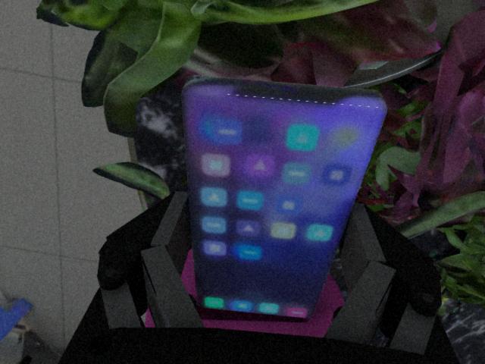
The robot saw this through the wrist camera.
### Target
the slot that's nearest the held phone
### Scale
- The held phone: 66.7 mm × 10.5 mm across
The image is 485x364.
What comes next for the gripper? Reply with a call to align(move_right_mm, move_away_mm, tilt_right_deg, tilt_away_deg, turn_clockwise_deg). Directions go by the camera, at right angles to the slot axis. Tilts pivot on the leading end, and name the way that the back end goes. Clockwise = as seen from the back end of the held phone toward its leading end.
align(-4.8, 0.0, -4, 2, -2)
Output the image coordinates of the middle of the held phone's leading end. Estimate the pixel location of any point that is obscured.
[254, 305]
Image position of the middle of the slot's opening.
[246, 308]
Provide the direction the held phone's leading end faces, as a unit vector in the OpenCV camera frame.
[-0.05, 0.74, 0.67]
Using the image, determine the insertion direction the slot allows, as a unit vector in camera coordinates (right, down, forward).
[0.02, 0.76, 0.65]
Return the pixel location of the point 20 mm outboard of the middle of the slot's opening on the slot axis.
[246, 288]
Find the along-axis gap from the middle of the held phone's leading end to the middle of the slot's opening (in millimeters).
3 mm
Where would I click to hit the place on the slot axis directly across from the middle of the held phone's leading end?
[246, 305]
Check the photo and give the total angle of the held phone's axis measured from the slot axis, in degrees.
4°
